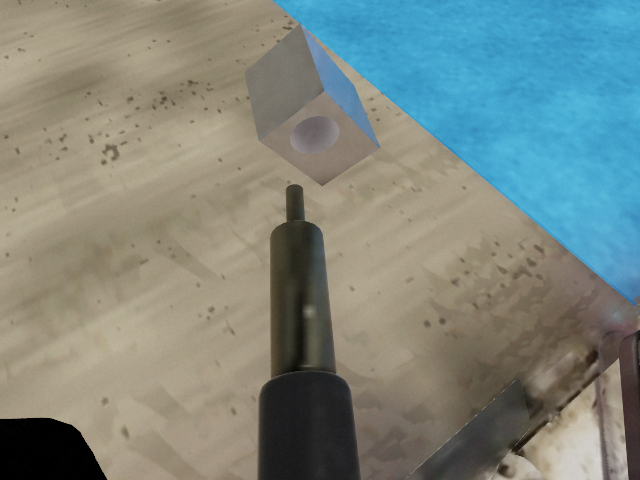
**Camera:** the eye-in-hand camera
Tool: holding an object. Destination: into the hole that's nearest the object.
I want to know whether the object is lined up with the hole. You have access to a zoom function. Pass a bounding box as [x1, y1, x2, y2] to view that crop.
[170, 50, 450, 330]
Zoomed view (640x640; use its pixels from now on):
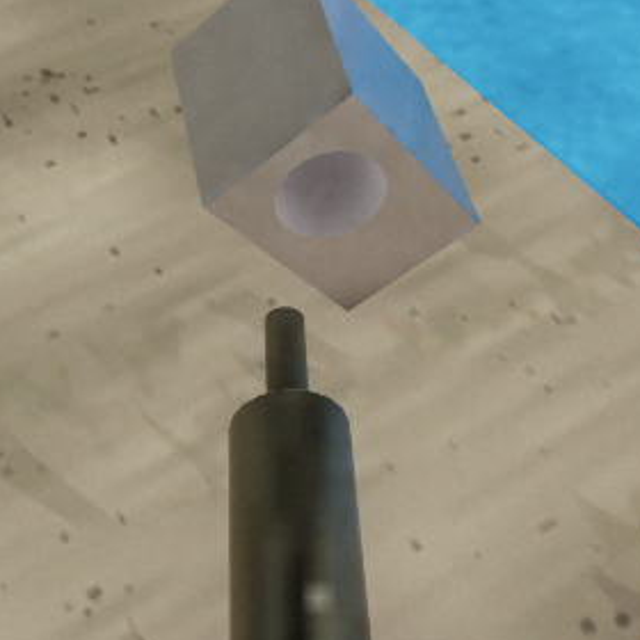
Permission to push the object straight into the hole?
Not yet. Tilt the object's back end 8 deg right and 5 deg away from the camera, pivoting on its leading end. Move the object 16 mm right and 3 mm toward the camera. Then slide it straight in.
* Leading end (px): (284, 320)
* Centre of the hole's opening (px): (331, 196)
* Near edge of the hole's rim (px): (321, 153)
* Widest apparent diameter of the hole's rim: 115 px
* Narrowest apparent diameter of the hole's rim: 83 px
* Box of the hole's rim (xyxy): [275, 151, 386, 238]
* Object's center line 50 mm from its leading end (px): (295, 542)
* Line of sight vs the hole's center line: 45 deg
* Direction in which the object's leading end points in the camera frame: [-0.07, -0.81, 0.59]
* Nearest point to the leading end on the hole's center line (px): (359, 287)
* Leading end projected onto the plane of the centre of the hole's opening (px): (261, 228)
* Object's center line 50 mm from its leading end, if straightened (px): (341, 545)
